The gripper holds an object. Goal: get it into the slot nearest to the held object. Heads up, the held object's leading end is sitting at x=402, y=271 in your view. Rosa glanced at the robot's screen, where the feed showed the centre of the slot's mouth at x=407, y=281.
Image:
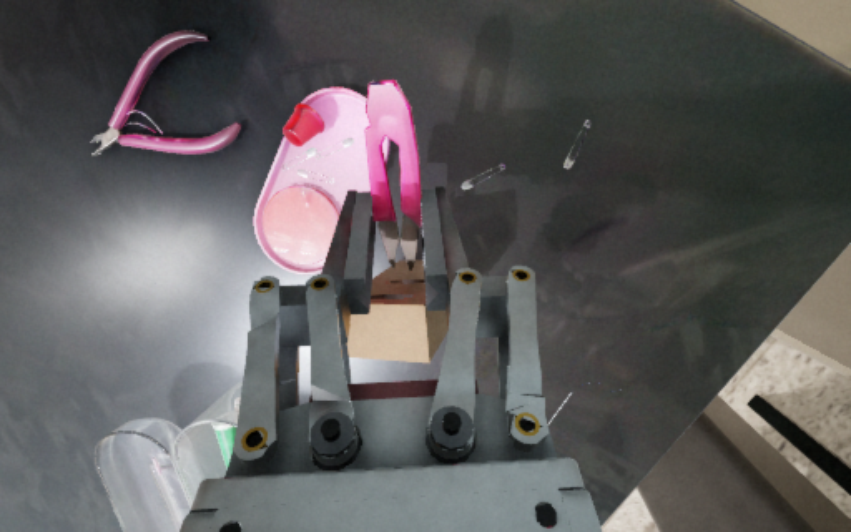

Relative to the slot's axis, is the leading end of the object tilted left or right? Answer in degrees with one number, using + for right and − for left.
0
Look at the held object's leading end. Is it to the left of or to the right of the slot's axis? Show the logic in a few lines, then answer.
Leading end at x=402, y=271, slot at x=407, y=281
Gap along the axis ≈ 5.5 mm
Pushed straight in, it lands at x=403, y=281
Its miss has a component of 4.0 px left
Scale that way ≈ 1.84 px/mm
Offset = 4.0 / 1.84 = 2.2 mm
Answer: Left
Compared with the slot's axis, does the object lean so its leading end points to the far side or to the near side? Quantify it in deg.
26° to the far side
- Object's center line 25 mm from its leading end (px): x=399, y=233
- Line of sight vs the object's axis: 50°
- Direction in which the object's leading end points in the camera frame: [0.03, 0.77, 0.64]
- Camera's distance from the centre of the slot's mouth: 21.7 cm
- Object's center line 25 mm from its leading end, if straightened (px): x=398, y=225
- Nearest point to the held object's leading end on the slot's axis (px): x=406, y=271
